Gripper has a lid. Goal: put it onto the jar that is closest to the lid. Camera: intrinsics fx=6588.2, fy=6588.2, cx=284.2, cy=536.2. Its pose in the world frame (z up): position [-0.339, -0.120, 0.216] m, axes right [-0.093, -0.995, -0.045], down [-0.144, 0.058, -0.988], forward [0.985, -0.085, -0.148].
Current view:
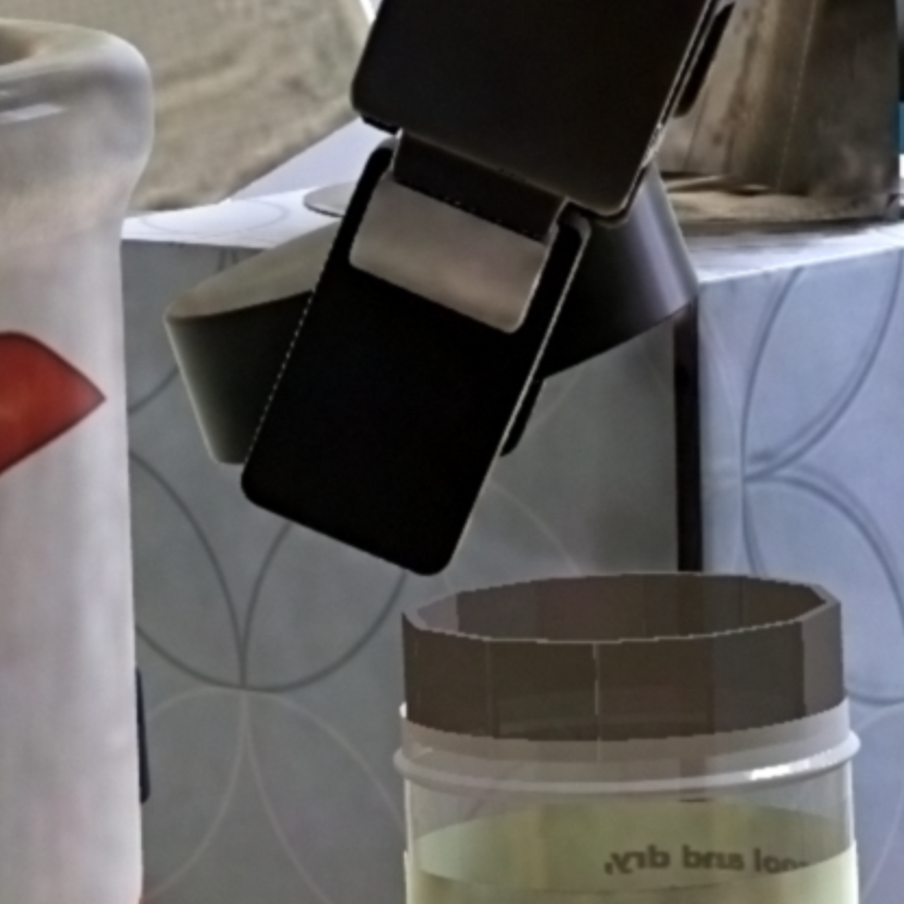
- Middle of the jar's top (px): (620, 606)
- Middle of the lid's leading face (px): (455, 372)
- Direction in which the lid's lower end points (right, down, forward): [0.33, 0.93, 0.16]
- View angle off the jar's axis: 81°
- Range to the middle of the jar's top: 68.0 cm
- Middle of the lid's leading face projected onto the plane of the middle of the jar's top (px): (467, 649)
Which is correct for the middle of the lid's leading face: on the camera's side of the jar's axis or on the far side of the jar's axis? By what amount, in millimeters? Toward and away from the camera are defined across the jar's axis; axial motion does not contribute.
Camera's side, 22.8 mm
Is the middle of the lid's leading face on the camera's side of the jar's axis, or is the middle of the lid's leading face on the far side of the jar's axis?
Camera's side
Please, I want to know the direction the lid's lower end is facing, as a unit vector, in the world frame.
[-0.01, -0.29, -0.96]
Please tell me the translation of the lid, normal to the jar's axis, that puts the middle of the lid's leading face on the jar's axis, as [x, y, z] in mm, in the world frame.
[20.7, -18.4, 0.0]
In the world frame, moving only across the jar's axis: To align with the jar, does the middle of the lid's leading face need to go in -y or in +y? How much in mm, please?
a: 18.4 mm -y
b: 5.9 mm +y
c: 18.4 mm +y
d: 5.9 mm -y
a
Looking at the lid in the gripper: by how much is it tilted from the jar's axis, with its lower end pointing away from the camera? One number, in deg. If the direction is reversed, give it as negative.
2
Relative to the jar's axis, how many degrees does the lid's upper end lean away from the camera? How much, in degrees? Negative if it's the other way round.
-2
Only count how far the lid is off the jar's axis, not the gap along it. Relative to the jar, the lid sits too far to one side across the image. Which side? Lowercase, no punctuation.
left
